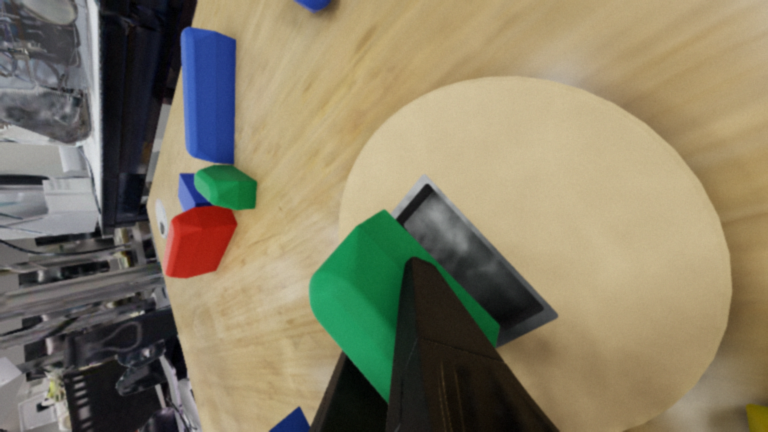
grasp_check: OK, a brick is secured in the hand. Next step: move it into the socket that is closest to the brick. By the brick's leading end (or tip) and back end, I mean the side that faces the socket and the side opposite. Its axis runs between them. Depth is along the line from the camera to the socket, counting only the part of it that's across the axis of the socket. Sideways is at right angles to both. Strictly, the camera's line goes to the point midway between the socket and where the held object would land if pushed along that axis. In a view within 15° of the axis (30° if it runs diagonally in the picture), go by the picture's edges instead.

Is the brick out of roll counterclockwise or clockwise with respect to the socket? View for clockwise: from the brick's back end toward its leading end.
clockwise

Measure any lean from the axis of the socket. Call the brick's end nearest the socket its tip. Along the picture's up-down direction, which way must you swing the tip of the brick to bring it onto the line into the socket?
Downward

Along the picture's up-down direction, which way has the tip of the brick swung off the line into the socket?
Upward

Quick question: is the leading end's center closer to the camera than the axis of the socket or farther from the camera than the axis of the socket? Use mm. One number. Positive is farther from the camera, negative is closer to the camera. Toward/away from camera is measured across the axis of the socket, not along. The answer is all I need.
14.1

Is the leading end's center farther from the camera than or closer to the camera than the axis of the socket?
farther

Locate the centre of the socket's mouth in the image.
(451, 261)

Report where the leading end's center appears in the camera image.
(416, 282)

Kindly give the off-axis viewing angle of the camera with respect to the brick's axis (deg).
43.7

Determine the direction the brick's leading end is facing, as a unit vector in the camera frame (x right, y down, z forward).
[0.52, -0.35, 0.78]

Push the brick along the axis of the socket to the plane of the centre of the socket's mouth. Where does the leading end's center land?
(428, 274)

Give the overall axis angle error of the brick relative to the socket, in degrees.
14.0
